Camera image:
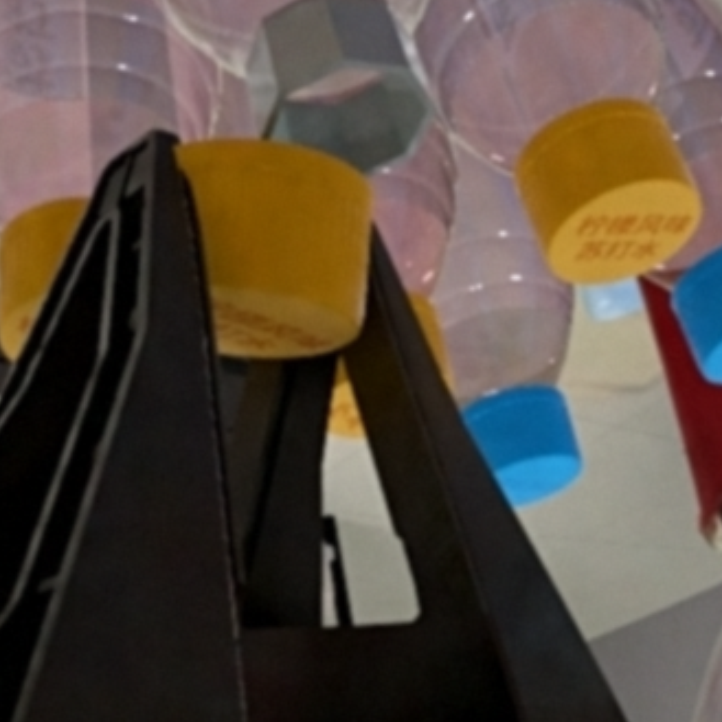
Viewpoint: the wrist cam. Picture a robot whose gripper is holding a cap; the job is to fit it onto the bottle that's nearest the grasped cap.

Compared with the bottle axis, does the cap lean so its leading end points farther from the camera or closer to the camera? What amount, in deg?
14 degrees closer
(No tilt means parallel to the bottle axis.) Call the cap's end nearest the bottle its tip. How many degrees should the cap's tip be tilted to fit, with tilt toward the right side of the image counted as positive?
-15°
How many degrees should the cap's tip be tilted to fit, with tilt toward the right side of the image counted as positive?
-15°
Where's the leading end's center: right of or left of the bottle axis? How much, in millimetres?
14.5 mm left
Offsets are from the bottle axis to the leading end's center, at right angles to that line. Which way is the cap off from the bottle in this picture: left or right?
left
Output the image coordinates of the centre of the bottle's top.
[349, 126]
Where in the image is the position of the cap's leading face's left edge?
[142, 188]
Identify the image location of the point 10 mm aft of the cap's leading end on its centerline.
[248, 262]
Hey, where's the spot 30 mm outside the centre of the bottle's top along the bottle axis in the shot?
[396, 300]
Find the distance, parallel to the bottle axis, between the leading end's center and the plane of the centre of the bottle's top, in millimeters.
10.6 mm
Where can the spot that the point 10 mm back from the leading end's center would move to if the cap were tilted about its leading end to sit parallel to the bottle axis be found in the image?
[266, 251]
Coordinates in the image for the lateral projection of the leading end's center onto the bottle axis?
[364, 182]
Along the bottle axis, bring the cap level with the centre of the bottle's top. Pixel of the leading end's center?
[245, 134]
